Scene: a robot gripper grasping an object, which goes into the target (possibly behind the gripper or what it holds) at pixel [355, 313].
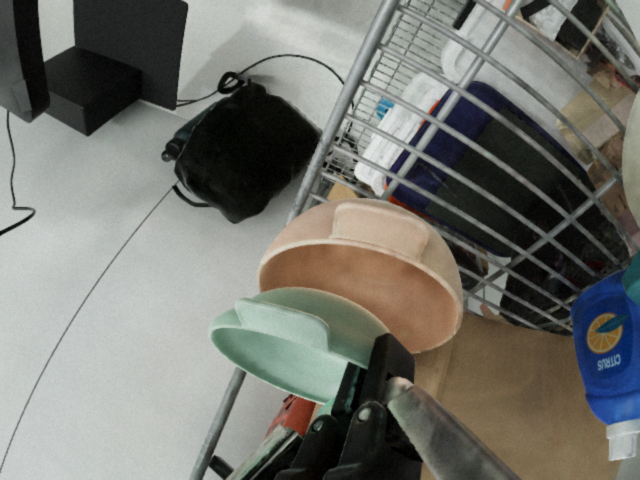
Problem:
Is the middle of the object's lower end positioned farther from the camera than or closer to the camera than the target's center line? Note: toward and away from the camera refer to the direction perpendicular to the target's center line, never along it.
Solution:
Farther
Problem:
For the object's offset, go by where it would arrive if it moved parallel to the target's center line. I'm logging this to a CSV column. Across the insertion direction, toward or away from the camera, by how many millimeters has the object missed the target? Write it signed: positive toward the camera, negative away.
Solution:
-18.2
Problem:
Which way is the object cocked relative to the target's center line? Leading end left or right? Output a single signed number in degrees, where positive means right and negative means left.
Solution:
1.1
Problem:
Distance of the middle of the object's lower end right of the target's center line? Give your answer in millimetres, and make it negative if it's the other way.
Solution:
-15.3
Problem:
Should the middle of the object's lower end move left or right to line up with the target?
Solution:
Right
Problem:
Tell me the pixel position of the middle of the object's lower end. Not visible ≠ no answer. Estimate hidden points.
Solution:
(325, 323)
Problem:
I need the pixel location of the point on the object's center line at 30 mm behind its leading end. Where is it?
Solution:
(309, 367)
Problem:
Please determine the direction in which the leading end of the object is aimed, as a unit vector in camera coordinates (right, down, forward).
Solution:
[0.31, -0.72, 0.63]
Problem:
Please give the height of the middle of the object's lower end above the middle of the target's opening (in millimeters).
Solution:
3.1 mm
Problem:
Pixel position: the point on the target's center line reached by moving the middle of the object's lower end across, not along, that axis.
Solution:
(354, 318)
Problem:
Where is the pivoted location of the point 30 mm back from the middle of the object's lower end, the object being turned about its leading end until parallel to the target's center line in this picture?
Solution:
(310, 367)
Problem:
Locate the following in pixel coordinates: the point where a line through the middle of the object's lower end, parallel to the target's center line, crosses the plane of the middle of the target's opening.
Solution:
(326, 319)
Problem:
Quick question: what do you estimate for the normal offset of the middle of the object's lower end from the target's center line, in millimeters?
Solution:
23.8 mm
